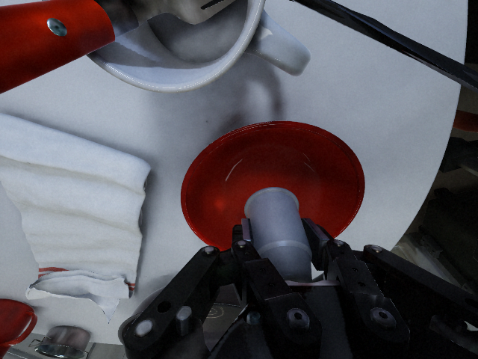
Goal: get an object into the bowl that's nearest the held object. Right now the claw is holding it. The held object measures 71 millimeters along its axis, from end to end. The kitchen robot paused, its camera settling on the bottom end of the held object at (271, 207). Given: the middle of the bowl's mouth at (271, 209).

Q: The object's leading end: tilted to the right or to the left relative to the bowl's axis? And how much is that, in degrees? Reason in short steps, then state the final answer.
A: Leading end at (271, 207)
50 mm back along its center line: (281, 258)
If it were straight, that would be at (281, 258)
The difference has a component of 0.8 px to the right
At about 1.51 px/mm, that's 0.8 / 1.51 = 0.5 mm
Its back end leans asin(0.5 / 50) = 1° that way, so its leading end points to the left
Answer: 1 deg left

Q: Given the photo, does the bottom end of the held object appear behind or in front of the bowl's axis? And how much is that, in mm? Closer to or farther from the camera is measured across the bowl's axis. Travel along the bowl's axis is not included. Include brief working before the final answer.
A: Leading end at (271, 207), bowl at (271, 209)
Gap along the axis ≈ 4.5 mm
Pushed straight in, it lands at (270, 203)
Its miss has a component of 5.4 px toward the viewer
Scale that way ≈ 0.82 px/mm
Offset = 5.4 / 0.82 = 6.6 mm
Answer: 6.6 mm in front
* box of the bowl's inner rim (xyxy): [186, 128, 359, 259]
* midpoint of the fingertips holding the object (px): (273, 228)
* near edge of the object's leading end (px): (267, 186)
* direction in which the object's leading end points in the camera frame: [-0.01, -0.57, 0.82]
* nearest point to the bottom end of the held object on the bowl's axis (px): (271, 212)
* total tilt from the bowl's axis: 1 deg
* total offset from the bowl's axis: 6.5 mm
